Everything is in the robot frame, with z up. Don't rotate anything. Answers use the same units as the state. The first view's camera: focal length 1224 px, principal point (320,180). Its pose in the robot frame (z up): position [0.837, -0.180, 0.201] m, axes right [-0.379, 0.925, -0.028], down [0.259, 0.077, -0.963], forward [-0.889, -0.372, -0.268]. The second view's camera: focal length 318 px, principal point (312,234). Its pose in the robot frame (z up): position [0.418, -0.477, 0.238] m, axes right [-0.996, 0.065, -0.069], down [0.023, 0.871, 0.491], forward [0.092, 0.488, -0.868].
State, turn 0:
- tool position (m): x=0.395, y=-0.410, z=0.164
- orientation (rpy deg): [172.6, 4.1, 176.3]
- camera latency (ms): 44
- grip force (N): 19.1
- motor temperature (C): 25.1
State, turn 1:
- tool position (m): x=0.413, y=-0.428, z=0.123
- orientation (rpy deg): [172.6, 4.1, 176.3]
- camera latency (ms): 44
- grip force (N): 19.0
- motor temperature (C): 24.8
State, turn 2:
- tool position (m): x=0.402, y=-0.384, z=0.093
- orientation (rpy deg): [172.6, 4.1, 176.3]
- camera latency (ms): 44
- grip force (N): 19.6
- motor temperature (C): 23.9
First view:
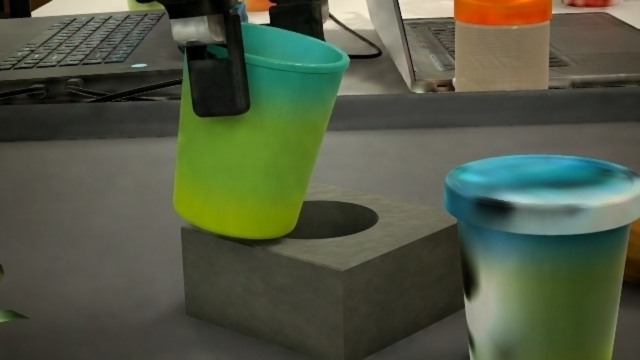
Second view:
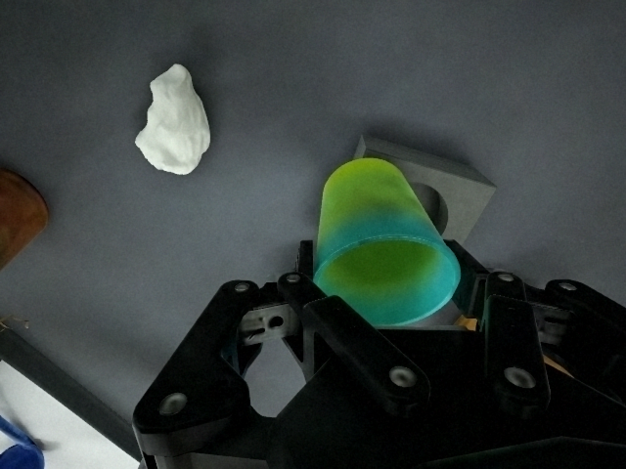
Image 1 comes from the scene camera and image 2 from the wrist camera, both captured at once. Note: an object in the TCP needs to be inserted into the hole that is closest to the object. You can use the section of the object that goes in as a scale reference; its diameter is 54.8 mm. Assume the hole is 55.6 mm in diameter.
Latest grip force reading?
19.6 N

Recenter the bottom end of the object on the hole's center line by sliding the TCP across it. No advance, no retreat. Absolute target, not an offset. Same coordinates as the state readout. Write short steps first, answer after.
Now at x=0.402, y=-0.384, z=0.093
Move by x=-0.028, y=0.024, z=0.000
x: 0.402 - 0.028 = 0.374
y: -0.384 + 0.024 = -0.360
z: 0.093 + 0.000 = 0.093
Final answer: x=0.374, y=-0.360, z=0.093
